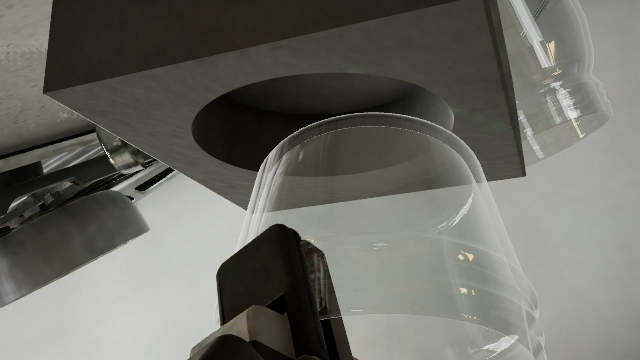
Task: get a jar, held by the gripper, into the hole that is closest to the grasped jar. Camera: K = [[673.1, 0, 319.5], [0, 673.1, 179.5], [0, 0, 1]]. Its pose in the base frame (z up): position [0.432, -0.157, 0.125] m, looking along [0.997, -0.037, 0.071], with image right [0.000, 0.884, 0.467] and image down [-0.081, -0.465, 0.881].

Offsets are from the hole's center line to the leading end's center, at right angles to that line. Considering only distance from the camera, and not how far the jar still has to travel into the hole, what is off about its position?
It is too far from the camera

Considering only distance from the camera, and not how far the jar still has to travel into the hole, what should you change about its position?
Move it closer to the camera

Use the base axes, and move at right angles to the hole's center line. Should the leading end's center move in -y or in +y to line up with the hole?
-y
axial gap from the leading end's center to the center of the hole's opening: 14.7 mm

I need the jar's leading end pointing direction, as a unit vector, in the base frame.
[0.67, 0.35, -0.65]
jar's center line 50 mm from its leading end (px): x=375, y=335
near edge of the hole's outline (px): x=315, y=72

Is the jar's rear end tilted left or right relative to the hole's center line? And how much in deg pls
left, 1°

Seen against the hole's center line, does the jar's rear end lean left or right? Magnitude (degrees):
left, 1°
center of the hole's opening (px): x=323, y=134
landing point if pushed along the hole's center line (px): x=364, y=138

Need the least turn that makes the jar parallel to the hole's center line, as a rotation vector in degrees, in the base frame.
[-2, 17, 7]

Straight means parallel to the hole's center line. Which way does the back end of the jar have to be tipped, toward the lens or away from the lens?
Away from the lens

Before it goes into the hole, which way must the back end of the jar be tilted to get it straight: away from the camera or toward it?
The back end must be tilted 19° away from the camera.
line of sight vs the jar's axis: 53°
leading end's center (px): x=367, y=183
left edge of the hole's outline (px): x=194, y=141
